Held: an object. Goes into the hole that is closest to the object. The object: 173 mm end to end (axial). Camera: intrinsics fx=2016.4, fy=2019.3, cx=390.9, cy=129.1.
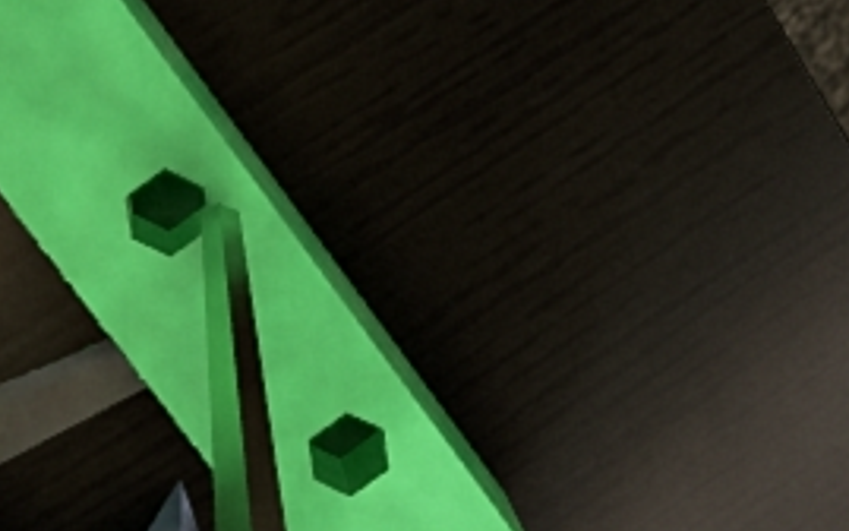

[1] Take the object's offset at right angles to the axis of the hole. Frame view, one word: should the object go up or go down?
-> up
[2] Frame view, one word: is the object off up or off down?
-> down
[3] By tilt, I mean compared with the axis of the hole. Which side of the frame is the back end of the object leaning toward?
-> Right
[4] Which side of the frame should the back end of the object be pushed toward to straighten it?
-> Left
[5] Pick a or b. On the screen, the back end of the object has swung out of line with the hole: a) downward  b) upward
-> b
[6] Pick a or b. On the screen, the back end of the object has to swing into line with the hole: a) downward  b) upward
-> a
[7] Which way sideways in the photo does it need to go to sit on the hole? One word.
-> left
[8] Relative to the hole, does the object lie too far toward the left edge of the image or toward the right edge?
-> It lies too far toward the right edge.
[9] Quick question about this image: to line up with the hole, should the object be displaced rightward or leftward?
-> It should be displaced leftward.
